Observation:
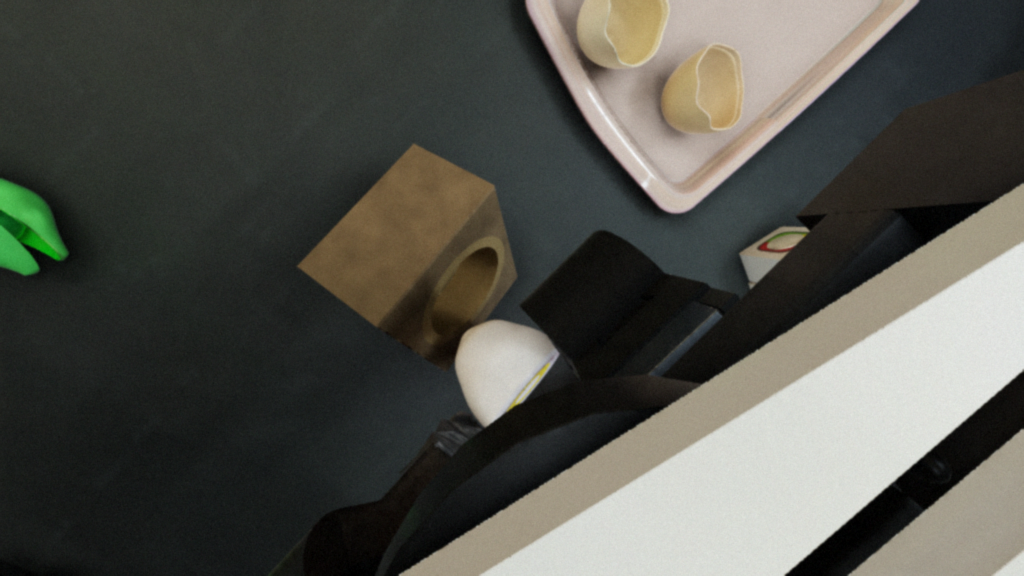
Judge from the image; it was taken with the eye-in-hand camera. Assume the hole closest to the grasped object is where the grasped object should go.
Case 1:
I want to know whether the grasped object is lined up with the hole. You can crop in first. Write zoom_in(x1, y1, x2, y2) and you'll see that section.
zoom_in(320, 130, 600, 410)
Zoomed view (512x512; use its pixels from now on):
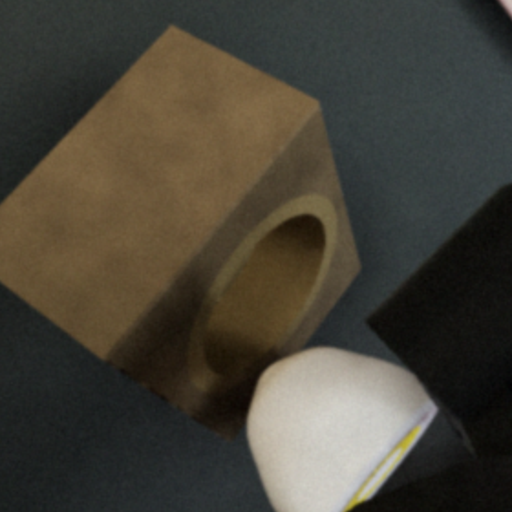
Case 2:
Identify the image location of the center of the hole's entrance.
(269, 296)
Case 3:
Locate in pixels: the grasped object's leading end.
(266, 371)
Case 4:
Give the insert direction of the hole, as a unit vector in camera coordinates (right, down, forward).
[-0.81, -0.50, 0.32]
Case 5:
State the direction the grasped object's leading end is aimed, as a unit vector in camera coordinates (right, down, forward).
[-0.74, -0.61, 0.28]
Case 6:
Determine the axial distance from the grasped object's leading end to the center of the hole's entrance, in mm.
9.3
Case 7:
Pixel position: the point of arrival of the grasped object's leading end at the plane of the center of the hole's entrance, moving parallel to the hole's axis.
(232, 348)
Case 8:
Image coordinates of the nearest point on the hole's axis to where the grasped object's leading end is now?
(303, 318)
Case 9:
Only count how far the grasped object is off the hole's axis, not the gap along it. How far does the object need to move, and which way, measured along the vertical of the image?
13.4 mm toward the top
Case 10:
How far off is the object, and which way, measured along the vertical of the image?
13.4 mm toward the bottom
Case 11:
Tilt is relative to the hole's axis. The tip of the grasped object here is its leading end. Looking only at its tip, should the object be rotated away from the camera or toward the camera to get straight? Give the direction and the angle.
Away from the camera, 3°
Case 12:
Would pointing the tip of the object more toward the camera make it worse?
Yes
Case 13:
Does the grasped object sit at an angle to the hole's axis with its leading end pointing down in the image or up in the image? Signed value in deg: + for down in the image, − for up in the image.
-7
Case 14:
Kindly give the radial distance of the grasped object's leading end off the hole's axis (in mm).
13.5
